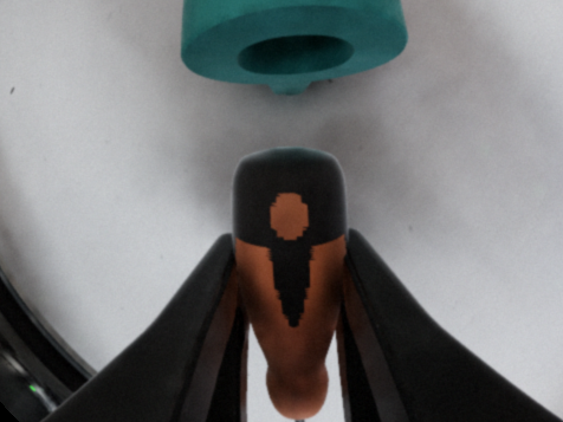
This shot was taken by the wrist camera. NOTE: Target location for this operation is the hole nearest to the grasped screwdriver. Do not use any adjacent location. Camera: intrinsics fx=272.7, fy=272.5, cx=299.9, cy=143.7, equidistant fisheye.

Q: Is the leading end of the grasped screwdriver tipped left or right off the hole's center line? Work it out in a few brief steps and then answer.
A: Leading end at [287, 147]
50 mm back along its center line: [295, 343]
If it were straight, that would be at [307, 352]
The difference has a component of 12.0 px left
At about 4.03 px/mm, that's 12.0 / 4.03 = 3.0 mm
Its back end leans asin(3.0 / 50) = 3° that way, so its leading end points right
Answer: right
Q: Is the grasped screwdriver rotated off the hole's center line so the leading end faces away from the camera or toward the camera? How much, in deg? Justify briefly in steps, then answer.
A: If it were straight, the grasped screwdriver would be seen about 90° from end-on
It's seen about 95° from end-on
Its back end leans 95 - 90 = 5° away from the camera, so its leading end points toward the camera
Answer: 5° toward
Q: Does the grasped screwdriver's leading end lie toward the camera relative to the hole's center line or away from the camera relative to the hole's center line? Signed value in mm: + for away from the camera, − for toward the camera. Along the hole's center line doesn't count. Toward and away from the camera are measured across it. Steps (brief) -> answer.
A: Leading end at [287, 147], hole at [295, 58]
Gap along the axis ≈ 18.5 mm
Pushed straight in, it lands at [280, 55]
Its miss has a component of 4.2 px toward the camera
Scale that way ≈ 1.52 px/mm
Offset = 4.2 / 1.52 = 2.8 mm
Answer: -2.8
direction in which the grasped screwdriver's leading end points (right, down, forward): [-0.02, -1.00, -0.07]
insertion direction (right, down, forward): [-0.08, -1.00, 0.00]
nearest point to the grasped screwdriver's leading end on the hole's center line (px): [303, 146]
